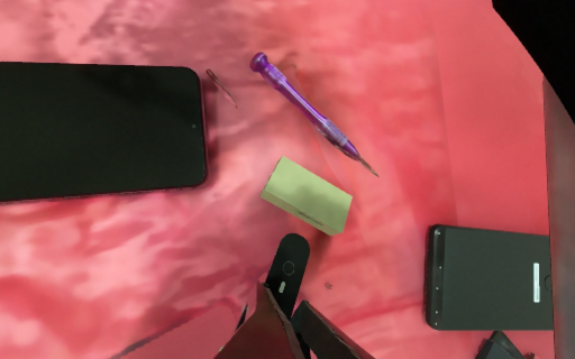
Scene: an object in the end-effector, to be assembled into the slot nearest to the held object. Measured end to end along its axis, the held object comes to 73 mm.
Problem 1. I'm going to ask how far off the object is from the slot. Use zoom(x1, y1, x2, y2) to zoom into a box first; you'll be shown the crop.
zoom(230, 190, 380, 340)
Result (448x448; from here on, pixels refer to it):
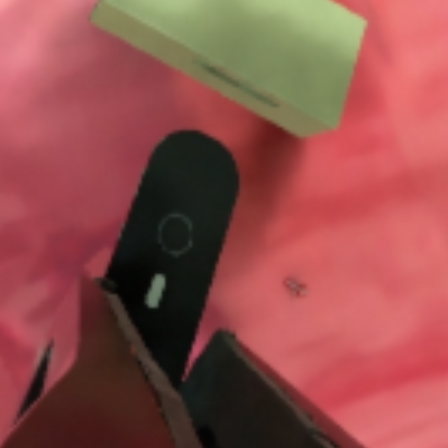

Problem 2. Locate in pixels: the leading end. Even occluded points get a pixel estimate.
[207, 135]

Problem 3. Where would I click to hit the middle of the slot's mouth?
[236, 83]

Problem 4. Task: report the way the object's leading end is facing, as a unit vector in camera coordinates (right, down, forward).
[0.34, -0.81, 0.48]

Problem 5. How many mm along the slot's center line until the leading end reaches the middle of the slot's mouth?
10.9 mm

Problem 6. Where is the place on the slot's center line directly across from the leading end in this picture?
[216, 136]

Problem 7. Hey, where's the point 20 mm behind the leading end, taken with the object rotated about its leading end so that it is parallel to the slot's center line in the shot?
[164, 245]

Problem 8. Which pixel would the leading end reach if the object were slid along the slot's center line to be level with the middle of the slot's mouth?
[227, 83]

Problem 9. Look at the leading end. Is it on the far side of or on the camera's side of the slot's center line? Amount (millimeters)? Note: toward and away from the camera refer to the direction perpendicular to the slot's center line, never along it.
1.3 mm to the far side

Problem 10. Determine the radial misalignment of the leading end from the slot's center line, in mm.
2.0
